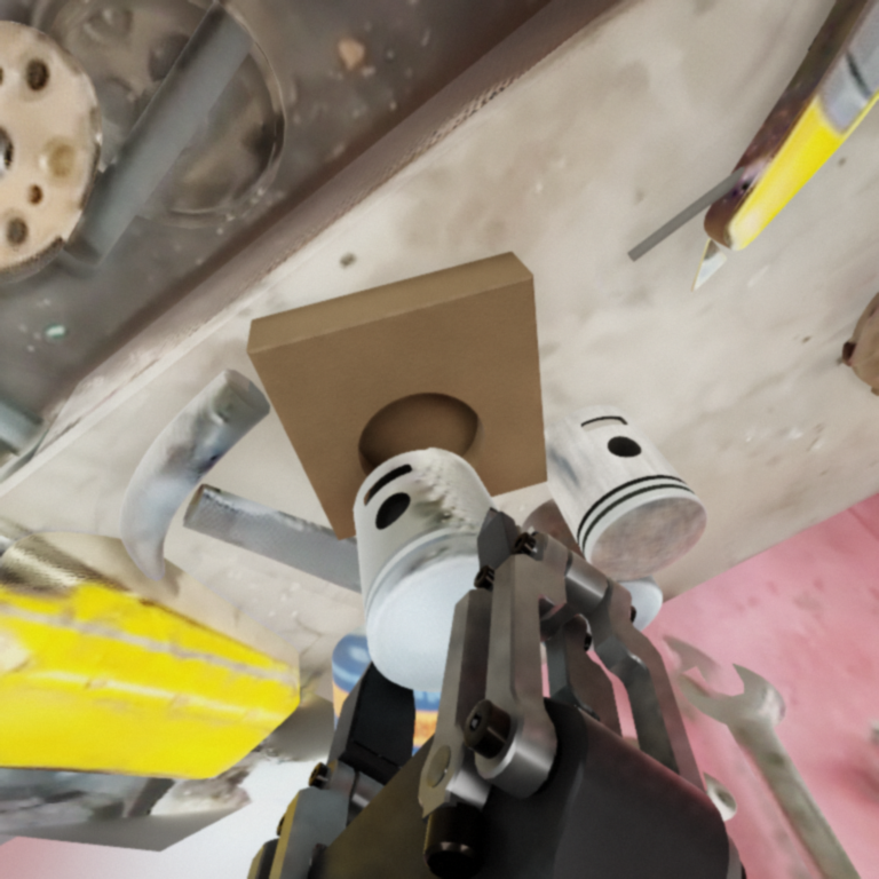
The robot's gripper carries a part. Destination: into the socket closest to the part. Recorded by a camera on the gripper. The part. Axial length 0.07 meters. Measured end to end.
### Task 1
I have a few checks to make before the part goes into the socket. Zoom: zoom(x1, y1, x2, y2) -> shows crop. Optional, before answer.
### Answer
zoom(160, 220, 620, 680)
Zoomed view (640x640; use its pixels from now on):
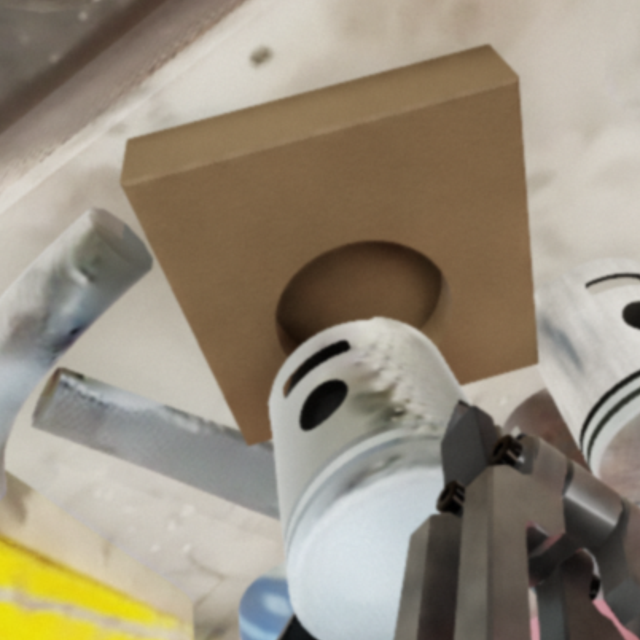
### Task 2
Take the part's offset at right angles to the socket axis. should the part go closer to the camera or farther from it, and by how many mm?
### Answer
closer to the camera, 12.0 mm
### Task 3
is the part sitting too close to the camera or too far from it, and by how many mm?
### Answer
too far from the camera, 12.0 mm
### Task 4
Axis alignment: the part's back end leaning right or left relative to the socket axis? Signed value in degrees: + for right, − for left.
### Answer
2.9
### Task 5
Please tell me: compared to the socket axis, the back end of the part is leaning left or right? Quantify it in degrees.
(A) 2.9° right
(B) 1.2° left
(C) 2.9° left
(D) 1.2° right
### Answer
A
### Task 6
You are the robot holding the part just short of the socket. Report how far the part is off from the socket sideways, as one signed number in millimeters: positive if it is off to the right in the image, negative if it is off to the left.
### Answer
-7.6 mm
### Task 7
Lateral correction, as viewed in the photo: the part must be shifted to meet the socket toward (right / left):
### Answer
Right
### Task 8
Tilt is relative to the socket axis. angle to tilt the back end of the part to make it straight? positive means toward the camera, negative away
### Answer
-11.3°
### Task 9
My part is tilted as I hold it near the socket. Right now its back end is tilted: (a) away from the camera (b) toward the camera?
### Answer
b
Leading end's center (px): (362, 399)
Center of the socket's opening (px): (366, 318)
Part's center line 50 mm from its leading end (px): (399, 512)
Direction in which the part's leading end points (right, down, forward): [-0.21, -0.44, 0.87]
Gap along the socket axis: 22.1 mm
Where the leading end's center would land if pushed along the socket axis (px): (350, 351)
